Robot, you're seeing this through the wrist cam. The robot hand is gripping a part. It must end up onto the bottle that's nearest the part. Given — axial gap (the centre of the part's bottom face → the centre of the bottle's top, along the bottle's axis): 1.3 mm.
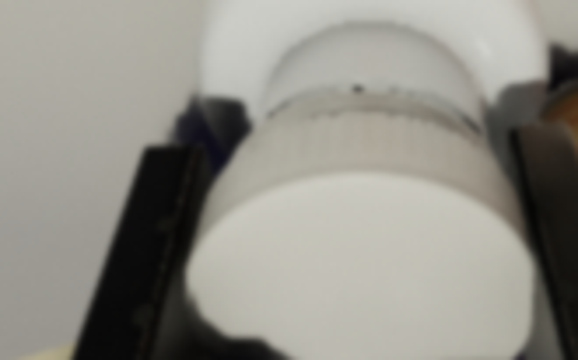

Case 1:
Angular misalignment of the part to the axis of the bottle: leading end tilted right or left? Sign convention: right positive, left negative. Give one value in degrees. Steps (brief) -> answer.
Leading end at (364, 207)
10 mm back along its center line: (363, 266)
If it were straight, that would be at (361, 265)
The difference has a component of 1.8 px right
At about 8.52 px/mm, that's 1.8 / 8.52 = 0.2 mm
Its back end leans asin(0.2 / 10) = 1° that way, so its leading end points left
Answer: -1

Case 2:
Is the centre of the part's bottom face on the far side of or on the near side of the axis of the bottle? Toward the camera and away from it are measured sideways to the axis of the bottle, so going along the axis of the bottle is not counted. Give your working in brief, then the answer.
Leading end at (364, 207), bottle at (368, 181)
Gap along the axis ≈ 1.3 mm
Pushed straight on, it lands at (364, 200)
Its miss has a component of 18.8 px to the far side
Scale that way ≈ 5.92 px/mm
Offset = 18.8 / 5.92 = 3.2 mm
Answer: Far side
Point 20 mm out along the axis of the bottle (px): (363, 306)
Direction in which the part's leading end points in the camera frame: [-0.02, -0.52, 0.85]
